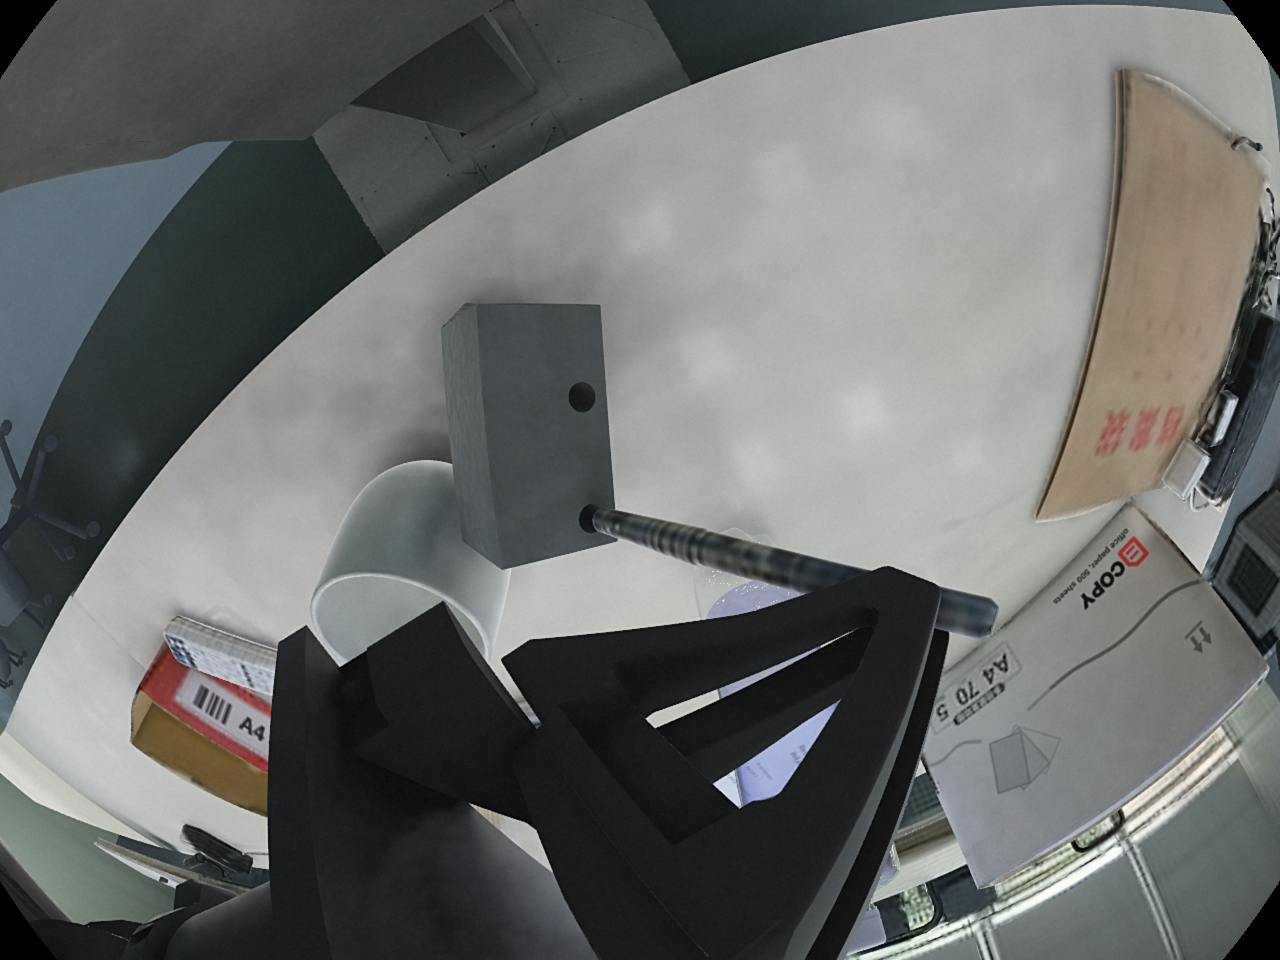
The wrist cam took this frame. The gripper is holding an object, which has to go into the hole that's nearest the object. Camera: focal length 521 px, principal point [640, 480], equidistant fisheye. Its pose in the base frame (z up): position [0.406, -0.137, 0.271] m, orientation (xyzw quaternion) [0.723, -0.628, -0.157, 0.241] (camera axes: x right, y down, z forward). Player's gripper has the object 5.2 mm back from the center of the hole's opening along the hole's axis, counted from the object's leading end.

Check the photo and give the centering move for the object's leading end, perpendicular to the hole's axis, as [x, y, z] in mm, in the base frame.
[-0.5, 0.2, 0.4]
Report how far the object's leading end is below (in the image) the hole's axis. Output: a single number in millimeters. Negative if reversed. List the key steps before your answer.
Leading end at [600, 519], hole at [592, 518]
Gap along the axis ≈ 5.2 mm
Pushed straight in, it lands at [592, 516]
Its miss has a component of 1.8 px toward the top of the picture
Scale that way ≈ 2.82 px/mm
Offset = 1.8 / 2.82 = 0.6 mm
So: -0.6
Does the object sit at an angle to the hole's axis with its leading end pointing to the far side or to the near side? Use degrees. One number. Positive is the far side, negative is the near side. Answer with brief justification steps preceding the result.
Leading end at [600, 519]
50 mm back along its center line: [708, 548]
If it were straight, that would be at [696, 548]
The difference has a component of 11.6 px to the far side
At about 2.61 px/mm, that's 11.6 / 2.61 = 4.4 mm
Its rear end leans asin(4.4 / 50) = 5° that way, so its leading end points to the near side
So: -5
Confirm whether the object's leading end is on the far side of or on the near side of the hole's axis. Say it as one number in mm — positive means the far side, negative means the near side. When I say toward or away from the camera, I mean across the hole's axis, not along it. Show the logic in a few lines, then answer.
Leading end at [600, 519], hole at [592, 518]
Gap along the axis ≈ 5.2 mm
Pushed straight in, it lands at [592, 516]
Its miss has a component of 0.1 px to the far side
Scale that way ≈ 2.4 px/mm
Offset = 0.1 / 2.4 = 0.0 mm
So: 0.0
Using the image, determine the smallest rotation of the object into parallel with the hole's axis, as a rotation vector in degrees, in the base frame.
[-4, 0, 3]
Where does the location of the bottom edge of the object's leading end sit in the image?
[596, 530]
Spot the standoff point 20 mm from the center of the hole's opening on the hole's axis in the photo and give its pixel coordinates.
[623, 528]
